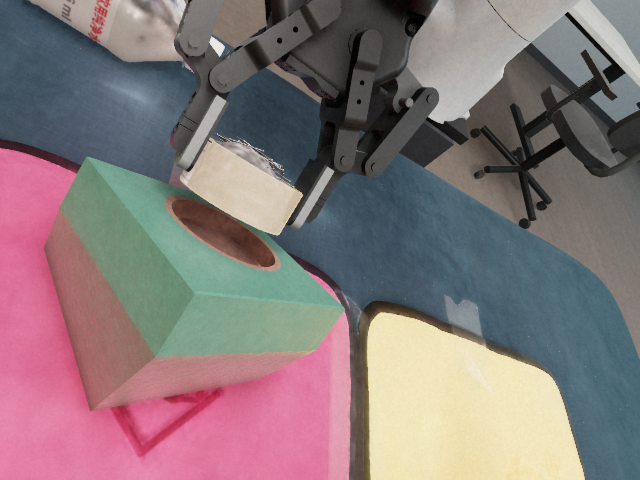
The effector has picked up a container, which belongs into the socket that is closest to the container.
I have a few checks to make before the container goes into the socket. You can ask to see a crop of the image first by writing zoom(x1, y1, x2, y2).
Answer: zoom(100, 120, 340, 360)
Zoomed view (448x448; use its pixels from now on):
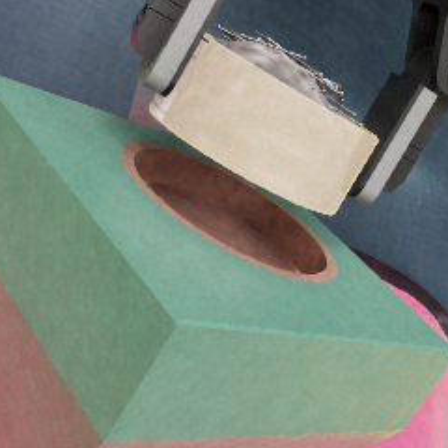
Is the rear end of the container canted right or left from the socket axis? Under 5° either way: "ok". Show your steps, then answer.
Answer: Leading end at (244, 161)
30 mm back along its center line: (298, 68)
If it were straight, that would be at (300, 70)
The difference has a component of 2.9 px left
At about 3.73 px/mm, that's 2.9 / 3.73 = 0.8 mm
Its rear end leans asin(0.8 / 30) = 2° that way, so its leading end points right
Answer: ok
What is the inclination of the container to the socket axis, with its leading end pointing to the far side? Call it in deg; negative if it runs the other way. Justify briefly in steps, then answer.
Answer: If it were straight, the container would be seen about 77° from end-on
It's seen about 83° from end-on
Its rear end leans 83 - 77 = 6° to the far side, so its leading end points to the near side
Answer: -6
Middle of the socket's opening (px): (234, 209)
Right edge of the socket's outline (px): (327, 264)
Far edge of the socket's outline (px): (248, 185)
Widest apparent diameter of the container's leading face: 214 px
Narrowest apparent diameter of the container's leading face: 26 px
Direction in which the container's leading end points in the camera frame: [-0.52, 0.85, 0.09]
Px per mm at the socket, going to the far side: 1.0
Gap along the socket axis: 12.1 mm
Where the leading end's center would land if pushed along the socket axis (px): (222, 197)
